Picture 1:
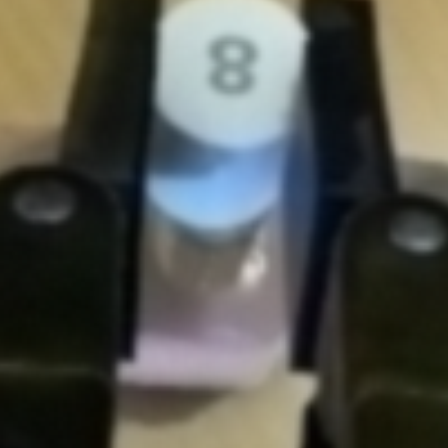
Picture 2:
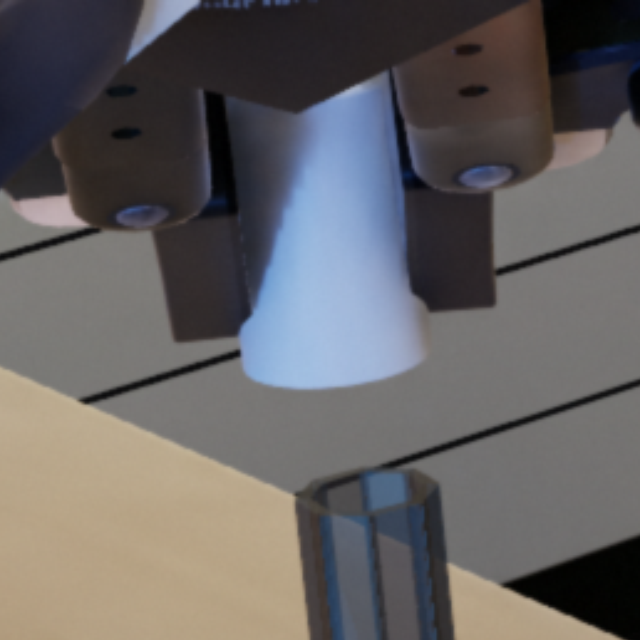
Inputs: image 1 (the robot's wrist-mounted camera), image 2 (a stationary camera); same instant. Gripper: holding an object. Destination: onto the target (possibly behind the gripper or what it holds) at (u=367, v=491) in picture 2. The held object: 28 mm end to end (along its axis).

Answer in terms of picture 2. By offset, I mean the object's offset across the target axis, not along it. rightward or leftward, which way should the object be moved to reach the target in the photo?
rightward
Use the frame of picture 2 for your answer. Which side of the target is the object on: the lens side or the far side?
the far side
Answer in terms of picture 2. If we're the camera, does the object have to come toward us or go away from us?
toward us
